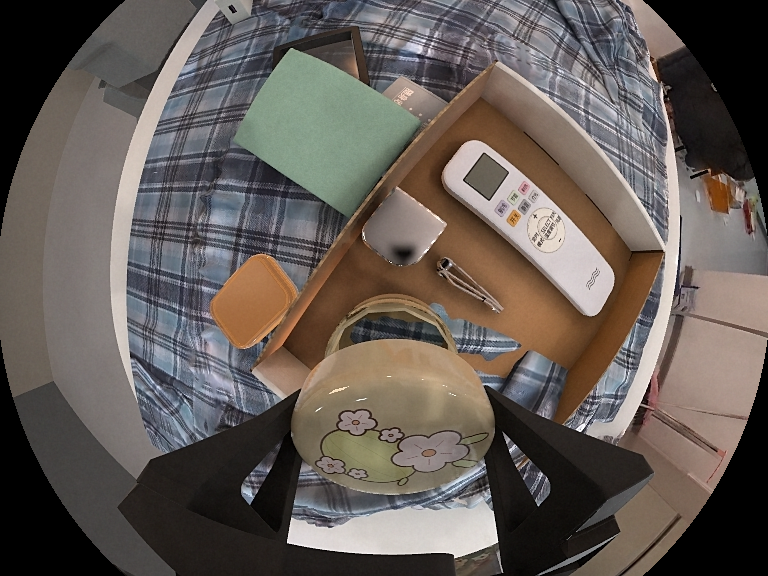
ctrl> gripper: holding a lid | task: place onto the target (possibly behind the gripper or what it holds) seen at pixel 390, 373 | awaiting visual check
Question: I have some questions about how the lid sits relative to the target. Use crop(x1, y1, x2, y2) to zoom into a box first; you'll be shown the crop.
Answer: crop(250, 250, 520, 520)
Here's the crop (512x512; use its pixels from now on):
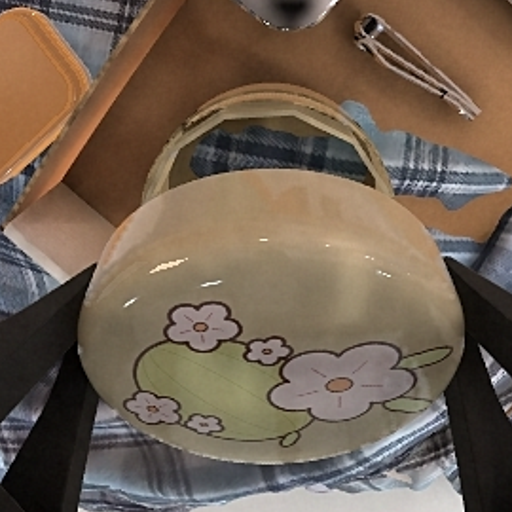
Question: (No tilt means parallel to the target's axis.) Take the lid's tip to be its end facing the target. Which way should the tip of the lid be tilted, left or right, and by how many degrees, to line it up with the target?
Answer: Right, 2 degrees
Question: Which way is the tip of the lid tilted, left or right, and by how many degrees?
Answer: Left, 2 degrees
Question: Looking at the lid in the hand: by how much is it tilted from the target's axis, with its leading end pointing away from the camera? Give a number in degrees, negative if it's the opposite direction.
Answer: -15
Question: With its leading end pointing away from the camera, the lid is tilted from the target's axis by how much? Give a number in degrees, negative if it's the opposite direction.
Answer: -15
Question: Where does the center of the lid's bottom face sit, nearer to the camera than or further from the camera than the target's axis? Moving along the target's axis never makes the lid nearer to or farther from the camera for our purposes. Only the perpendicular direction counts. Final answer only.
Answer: further
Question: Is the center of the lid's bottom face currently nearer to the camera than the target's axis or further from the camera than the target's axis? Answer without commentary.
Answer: further
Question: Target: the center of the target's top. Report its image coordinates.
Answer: (267, 234)
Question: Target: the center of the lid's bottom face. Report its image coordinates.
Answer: (270, 317)
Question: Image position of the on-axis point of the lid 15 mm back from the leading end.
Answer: (271, 373)
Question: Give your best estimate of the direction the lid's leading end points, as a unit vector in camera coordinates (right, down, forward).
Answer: [0.02, -0.35, 0.94]
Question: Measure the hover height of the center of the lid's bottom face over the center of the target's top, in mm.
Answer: 32
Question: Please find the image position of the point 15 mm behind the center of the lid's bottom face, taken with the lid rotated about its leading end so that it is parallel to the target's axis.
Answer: (268, 359)
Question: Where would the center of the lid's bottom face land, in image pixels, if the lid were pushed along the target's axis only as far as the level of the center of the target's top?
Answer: (273, 252)
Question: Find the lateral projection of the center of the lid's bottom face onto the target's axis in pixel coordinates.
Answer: (262, 296)
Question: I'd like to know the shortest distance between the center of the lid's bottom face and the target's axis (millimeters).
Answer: 6
